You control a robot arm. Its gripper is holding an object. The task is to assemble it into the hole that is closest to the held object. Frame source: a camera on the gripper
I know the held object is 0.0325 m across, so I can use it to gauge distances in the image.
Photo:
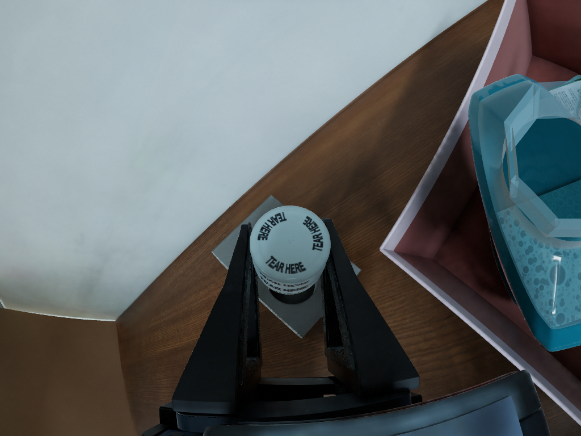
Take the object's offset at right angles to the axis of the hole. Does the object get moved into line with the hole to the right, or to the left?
right

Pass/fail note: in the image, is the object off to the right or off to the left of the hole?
Off to the left

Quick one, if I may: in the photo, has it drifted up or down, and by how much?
Down, 2.7 mm
